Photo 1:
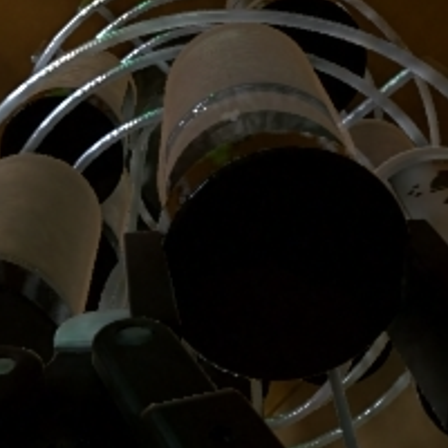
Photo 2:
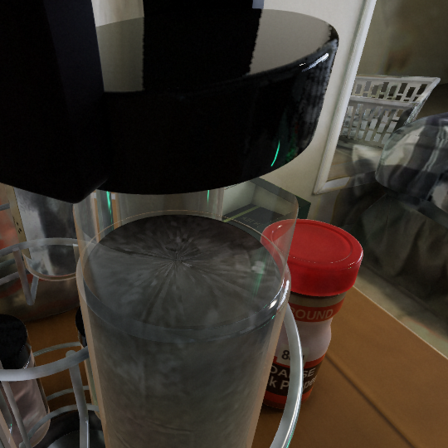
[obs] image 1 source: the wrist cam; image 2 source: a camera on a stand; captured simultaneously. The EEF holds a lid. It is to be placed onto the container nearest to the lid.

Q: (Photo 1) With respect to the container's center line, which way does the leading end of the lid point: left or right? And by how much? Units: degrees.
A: 6° left
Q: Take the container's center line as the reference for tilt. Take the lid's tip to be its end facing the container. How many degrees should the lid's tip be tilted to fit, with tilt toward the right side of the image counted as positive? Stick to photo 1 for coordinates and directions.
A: 6°
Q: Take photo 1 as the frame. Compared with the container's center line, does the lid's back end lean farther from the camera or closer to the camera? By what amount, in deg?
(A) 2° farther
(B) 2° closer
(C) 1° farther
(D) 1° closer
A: B
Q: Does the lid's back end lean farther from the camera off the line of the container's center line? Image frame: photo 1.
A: No
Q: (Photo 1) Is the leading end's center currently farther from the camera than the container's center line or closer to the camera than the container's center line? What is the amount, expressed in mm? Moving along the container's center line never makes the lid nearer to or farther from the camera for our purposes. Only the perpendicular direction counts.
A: 2.6 mm farther
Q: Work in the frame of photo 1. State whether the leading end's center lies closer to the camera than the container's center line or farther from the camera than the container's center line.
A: Farther
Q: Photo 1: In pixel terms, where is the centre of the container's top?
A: (257, 182)
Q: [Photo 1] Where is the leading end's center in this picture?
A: (273, 246)
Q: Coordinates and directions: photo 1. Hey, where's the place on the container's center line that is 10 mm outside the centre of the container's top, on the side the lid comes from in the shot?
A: (260, 199)
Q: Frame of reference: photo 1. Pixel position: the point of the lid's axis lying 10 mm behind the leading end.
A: (284, 266)
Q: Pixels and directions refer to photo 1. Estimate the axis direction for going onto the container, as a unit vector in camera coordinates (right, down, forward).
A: [0.08, -0.41, 0.91]
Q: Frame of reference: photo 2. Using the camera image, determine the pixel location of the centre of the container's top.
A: (176, 257)
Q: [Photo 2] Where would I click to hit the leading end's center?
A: (162, 122)
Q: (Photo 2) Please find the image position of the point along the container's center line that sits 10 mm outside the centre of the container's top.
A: (177, 216)
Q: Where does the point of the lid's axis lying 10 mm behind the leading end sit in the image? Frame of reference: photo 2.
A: (162, 58)
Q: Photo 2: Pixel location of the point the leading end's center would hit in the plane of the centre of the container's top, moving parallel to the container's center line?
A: (163, 256)
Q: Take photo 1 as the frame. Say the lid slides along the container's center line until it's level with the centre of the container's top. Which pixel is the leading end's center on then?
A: (262, 192)
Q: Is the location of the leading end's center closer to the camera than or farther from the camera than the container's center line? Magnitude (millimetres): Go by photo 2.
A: 0.2 mm farther
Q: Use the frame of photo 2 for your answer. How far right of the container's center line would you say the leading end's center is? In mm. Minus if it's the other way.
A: -2.7
